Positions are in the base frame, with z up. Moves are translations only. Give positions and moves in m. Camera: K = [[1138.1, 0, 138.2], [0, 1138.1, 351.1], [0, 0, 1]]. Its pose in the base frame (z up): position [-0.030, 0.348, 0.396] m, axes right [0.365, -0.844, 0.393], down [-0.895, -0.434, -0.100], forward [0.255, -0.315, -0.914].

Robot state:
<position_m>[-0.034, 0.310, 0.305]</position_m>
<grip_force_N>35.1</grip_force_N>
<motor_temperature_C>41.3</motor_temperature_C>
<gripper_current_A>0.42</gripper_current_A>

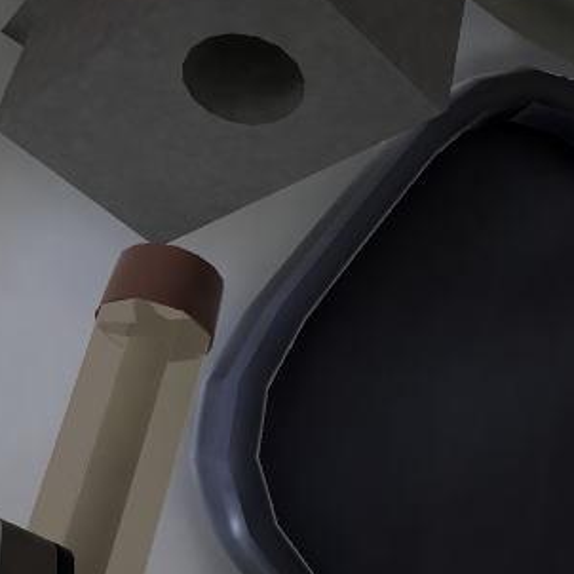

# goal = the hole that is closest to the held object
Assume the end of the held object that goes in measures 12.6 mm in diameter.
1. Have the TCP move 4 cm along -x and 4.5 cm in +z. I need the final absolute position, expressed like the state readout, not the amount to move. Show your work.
Now at [-0.034, 0.310, 0.305]
Move by [-0.040, 0.000, 0.045]
x: -0.034 - 0.040 = -0.074
y: 0.310 + 0.000 = 0.310
z: 0.305 + 0.045 = 0.350
Answer: [-0.074, 0.310, 0.350]
